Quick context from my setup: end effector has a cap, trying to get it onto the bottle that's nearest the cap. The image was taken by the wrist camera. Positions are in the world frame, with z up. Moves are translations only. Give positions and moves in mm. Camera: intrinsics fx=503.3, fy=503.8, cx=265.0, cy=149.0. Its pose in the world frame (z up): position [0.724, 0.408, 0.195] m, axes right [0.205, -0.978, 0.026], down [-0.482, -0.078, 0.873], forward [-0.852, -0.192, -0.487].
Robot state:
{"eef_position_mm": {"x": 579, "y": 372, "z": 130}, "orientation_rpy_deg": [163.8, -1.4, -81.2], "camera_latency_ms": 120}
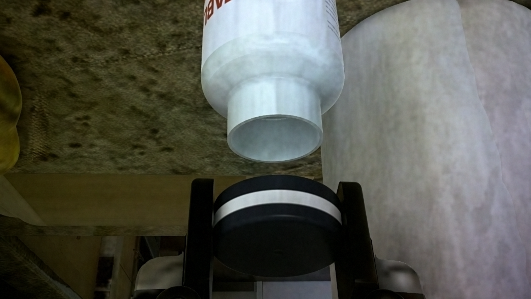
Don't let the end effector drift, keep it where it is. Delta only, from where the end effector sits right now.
{"x": 0, "y": 0, "z": 0}
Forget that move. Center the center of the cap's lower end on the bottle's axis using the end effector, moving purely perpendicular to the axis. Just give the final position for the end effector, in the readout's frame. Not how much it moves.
{"x": 582, "y": 372, "z": 130}
